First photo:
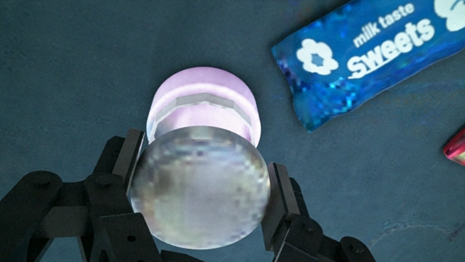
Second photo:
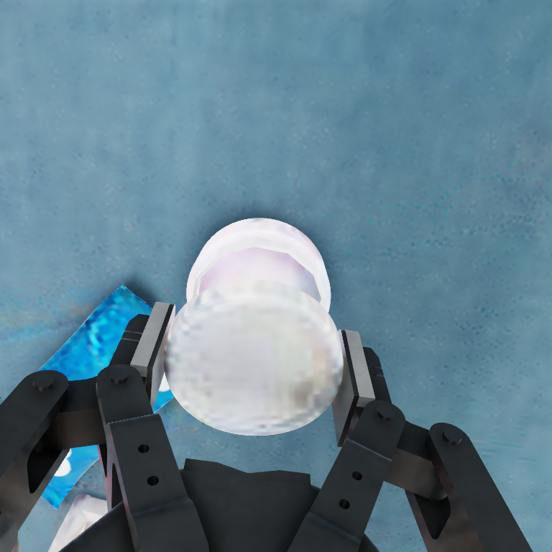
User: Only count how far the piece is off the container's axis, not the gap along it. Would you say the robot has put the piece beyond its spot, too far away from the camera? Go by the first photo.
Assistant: No
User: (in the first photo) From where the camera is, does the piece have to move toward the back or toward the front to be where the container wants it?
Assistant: back
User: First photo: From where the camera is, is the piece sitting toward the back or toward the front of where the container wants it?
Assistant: front
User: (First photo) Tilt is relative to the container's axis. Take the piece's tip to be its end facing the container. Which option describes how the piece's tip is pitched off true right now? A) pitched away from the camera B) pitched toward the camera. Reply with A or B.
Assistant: A
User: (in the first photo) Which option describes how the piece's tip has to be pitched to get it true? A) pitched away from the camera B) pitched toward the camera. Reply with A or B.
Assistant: B
